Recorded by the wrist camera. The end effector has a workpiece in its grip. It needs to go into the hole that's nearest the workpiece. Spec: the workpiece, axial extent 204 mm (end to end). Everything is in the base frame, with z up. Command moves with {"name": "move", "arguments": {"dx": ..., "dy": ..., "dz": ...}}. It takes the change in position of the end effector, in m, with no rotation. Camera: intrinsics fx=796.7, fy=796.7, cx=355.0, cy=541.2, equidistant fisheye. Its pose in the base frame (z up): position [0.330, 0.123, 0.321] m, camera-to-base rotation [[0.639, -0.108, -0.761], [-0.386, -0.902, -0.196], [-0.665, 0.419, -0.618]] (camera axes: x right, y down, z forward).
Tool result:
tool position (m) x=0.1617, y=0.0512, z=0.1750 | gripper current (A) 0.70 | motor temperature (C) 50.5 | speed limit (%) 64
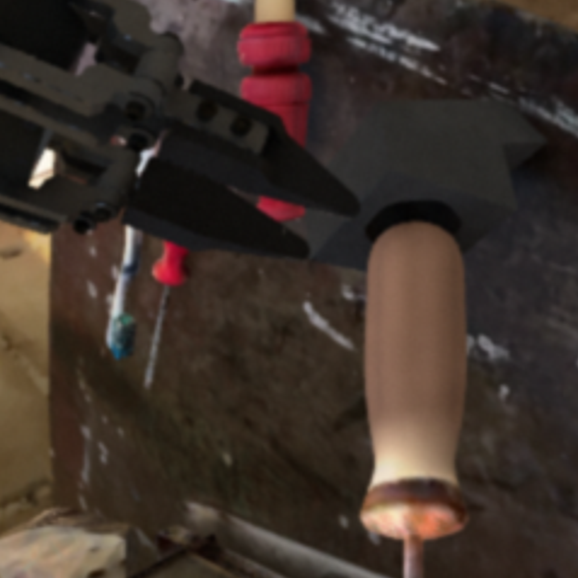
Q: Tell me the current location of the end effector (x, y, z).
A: x=0.1617, y=0.0512, z=0.1750
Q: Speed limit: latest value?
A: 64%
